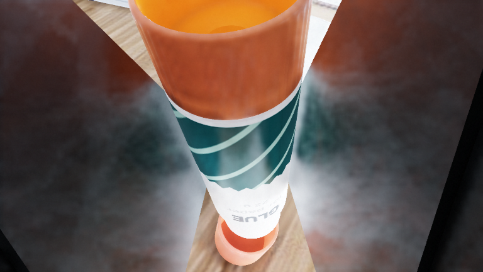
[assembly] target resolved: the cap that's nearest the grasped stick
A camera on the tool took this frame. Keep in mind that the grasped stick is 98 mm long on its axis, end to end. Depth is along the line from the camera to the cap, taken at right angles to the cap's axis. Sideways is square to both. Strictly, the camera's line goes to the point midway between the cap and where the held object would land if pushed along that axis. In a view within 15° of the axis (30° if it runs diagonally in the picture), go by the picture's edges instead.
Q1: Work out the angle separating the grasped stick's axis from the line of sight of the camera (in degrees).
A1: 19 degrees
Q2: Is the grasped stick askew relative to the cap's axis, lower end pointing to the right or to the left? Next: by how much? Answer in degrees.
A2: right, 11 degrees
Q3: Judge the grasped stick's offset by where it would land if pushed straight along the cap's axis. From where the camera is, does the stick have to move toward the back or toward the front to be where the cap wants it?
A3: front
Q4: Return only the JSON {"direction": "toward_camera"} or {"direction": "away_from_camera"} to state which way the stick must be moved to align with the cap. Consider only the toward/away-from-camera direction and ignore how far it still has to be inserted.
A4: {"direction": "toward_camera"}
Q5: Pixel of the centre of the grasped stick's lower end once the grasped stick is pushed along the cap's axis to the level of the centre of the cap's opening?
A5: (247, 217)
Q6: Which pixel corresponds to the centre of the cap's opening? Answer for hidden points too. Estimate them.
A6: (248, 223)
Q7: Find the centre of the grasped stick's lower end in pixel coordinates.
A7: (251, 209)
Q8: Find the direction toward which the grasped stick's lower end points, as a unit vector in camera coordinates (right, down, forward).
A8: [0.08, 0.54, 0.84]
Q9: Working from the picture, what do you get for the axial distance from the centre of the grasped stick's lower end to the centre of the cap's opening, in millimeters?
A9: 10.0 mm
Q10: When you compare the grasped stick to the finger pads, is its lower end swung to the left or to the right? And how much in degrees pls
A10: 0 degrees
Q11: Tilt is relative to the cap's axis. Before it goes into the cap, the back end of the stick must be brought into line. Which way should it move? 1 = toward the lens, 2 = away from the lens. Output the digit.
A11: 2
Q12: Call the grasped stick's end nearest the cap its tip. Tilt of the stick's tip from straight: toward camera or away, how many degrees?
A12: Away, 6°
